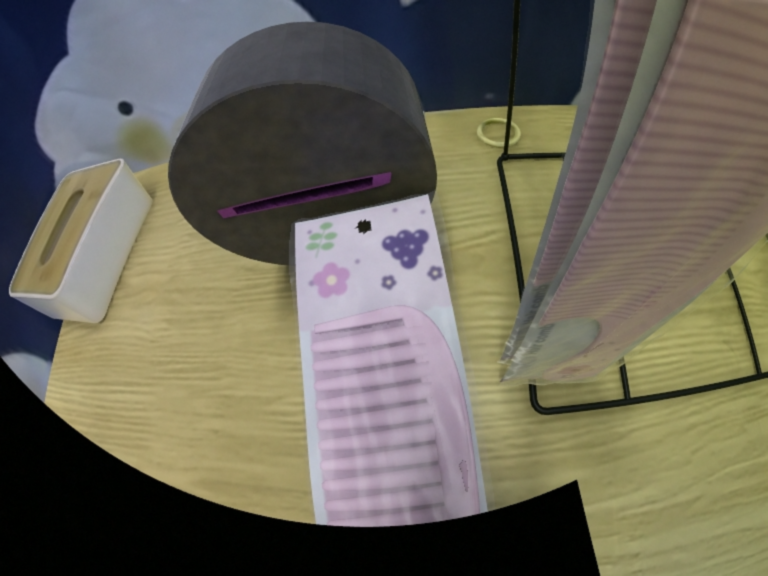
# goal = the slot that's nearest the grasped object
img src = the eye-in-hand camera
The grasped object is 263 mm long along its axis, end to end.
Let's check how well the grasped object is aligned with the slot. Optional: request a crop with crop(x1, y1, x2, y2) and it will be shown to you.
crop(200, 106, 670, 576)
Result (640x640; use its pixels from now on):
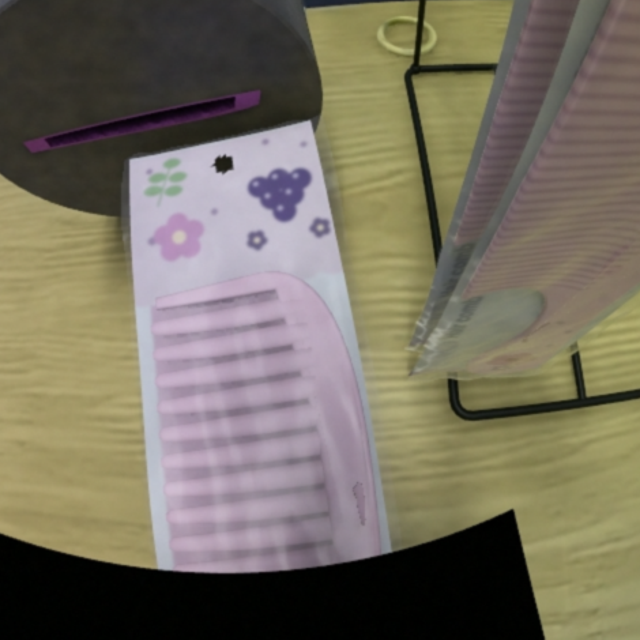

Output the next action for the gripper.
Swing the grasped object's back end 3° left and 3° to the near side, pivoting on its leading end. Move the grasped object 26.2 mm left and 5.6 mm to the far side. Then guide it straight in.

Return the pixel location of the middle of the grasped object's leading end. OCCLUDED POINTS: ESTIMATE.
[219, 135]

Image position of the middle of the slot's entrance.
[137, 123]

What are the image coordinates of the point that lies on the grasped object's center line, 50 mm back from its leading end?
[240, 286]

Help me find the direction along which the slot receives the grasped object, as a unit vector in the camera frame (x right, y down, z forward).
[-0.08, -0.88, 0.46]

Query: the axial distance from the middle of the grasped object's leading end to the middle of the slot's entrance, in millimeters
10.1 mm

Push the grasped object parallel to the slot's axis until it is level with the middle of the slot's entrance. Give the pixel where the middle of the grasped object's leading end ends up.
[218, 111]
